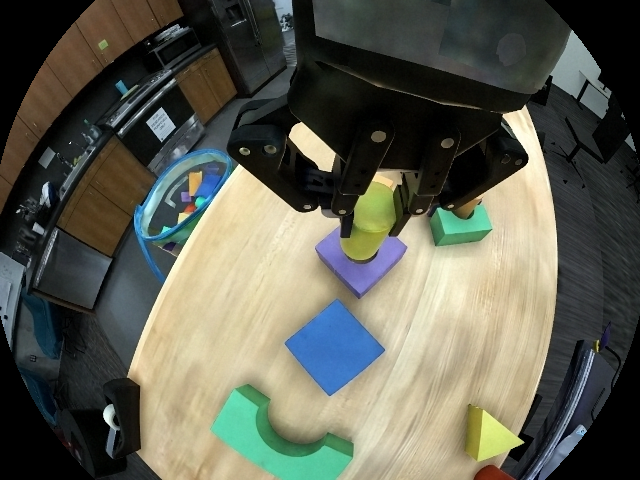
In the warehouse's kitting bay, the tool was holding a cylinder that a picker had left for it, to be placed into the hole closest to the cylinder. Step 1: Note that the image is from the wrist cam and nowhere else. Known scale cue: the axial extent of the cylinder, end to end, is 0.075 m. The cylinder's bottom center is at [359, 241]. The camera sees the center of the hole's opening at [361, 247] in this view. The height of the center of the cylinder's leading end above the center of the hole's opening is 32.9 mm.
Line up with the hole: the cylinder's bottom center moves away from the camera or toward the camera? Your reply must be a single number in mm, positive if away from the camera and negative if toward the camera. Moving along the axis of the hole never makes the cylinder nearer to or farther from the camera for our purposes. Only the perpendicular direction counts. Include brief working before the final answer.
Bottom at [359, 241], hole at [361, 247]
Gap along the axis ≈ 32.9 mm
Pushed straight in, it lands at [359, 253]
Its miss has a component of 5.9 px toward the camera
Scale that way ≈ 0.84 px/mm
Offset = 5.9 / 0.84 = 7.0 mm
Answer: 7.0
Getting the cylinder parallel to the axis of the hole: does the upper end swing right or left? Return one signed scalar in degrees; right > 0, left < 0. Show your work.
Bottom at [359, 241]
50 mm back along its center line: [367, 220]
If it were straight, that would be at [360, 214]
The difference has a component of 7.0 px right
At about 1.3 px/mm, that's 7.0 / 1.3 = 5.4 mm
Its upper end leans asin(5.4 / 50) = 6° that way, so its bottom points left
Answer: -6
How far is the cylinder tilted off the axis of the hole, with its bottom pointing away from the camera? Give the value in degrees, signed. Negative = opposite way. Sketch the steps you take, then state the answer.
Bottom at [359, 241]
50 mm back along its center line: [367, 220]
If it were straight, that would be at [360, 214]
The difference has a component of 4.9 px toward the camera
At about 1.14 px/mm, that's 4.9 / 1.14 = 4.3 mm
Its upper end leans asin(4.3 / 50) = 5° that way, so its bottom points away from the camera
Answer: 5
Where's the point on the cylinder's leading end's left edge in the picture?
[340, 239]
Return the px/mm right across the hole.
0.9
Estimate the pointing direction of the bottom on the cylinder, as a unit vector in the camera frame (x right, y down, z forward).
[0.05, 0.32, 0.95]
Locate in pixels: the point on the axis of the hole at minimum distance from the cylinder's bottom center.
[361, 234]
